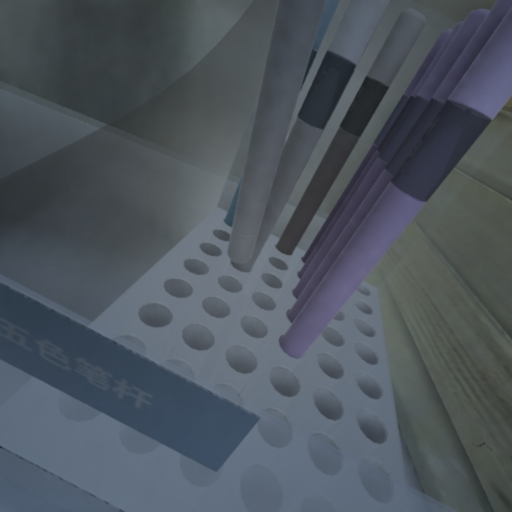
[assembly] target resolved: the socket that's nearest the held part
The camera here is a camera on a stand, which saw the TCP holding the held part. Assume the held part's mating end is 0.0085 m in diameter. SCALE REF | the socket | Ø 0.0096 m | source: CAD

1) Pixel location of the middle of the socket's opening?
(230, 282)
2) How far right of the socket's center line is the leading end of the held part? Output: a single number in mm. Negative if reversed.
-1
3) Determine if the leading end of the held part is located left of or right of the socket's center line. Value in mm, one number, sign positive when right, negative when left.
-1
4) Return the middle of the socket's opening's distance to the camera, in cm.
11.0 cm
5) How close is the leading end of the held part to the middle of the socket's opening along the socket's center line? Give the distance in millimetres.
11 mm
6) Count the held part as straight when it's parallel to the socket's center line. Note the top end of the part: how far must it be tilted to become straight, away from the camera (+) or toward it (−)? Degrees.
13°
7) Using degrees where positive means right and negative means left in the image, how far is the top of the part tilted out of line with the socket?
-7°
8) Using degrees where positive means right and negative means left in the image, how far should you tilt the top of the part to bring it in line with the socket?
7°
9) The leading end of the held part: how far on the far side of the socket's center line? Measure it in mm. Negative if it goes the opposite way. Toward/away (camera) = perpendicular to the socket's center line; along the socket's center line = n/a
2
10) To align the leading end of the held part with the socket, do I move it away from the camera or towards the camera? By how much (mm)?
towards, 2 mm
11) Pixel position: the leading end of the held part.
(238, 255)
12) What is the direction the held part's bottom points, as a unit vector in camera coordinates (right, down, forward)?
[-0.21, 0.68, 0.71]
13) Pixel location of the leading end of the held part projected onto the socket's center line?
(241, 260)
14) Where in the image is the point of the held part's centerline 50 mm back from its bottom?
(275, 108)
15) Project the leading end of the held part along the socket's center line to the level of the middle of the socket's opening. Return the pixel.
(228, 278)
